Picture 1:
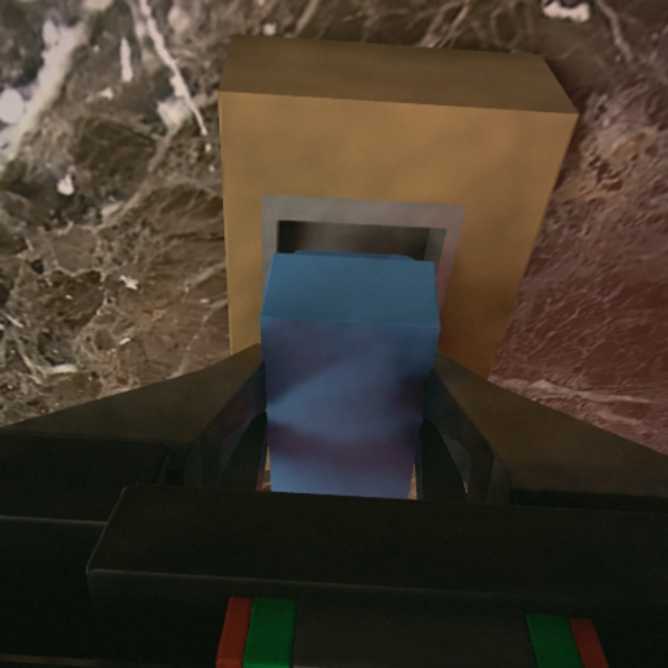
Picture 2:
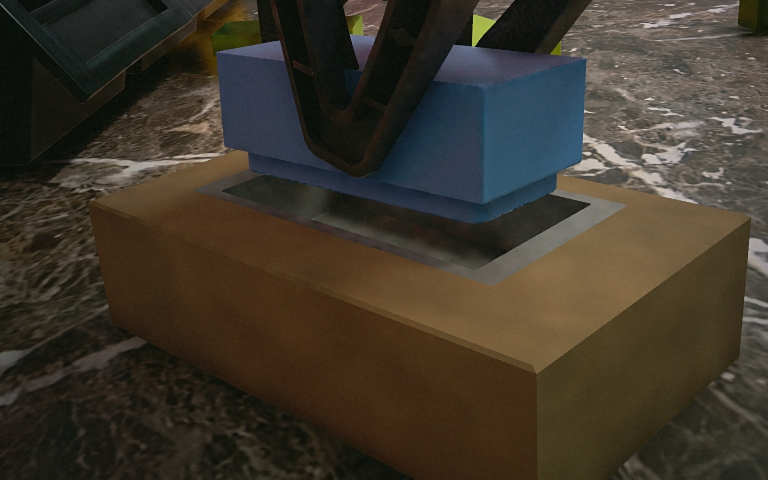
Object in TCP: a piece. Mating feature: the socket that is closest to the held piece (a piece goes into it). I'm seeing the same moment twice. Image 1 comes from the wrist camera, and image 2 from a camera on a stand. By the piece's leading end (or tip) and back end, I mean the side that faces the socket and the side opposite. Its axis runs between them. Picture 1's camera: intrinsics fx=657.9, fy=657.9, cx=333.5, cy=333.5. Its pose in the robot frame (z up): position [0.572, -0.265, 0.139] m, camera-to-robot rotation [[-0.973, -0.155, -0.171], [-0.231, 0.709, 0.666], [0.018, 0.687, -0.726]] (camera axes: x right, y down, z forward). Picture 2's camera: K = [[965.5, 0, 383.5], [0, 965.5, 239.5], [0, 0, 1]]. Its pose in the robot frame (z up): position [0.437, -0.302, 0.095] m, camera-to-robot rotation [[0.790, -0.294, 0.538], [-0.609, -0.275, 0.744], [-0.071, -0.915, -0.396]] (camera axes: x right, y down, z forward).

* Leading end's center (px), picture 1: (347, 353)
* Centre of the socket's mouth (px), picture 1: (348, 342)
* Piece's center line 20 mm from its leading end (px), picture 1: (343, 421)
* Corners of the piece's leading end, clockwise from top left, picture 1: (287, 247), (419, 255), (393, 435), (292, 429)
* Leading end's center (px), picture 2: (395, 178)
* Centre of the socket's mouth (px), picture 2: (395, 197)
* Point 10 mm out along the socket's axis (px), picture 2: (392, 147)
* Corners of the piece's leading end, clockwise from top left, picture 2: (242, 169), (332, 142), (563, 188), (479, 227)
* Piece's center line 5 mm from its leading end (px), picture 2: (394, 153)
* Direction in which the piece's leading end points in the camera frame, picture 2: [0.03, 0.94, 0.34]
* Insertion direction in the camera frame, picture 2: [0.07, 0.92, 0.40]
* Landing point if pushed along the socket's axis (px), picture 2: (396, 196)
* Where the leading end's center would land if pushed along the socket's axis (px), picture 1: (347, 342)
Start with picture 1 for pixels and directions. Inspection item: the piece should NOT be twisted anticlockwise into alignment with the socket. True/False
True
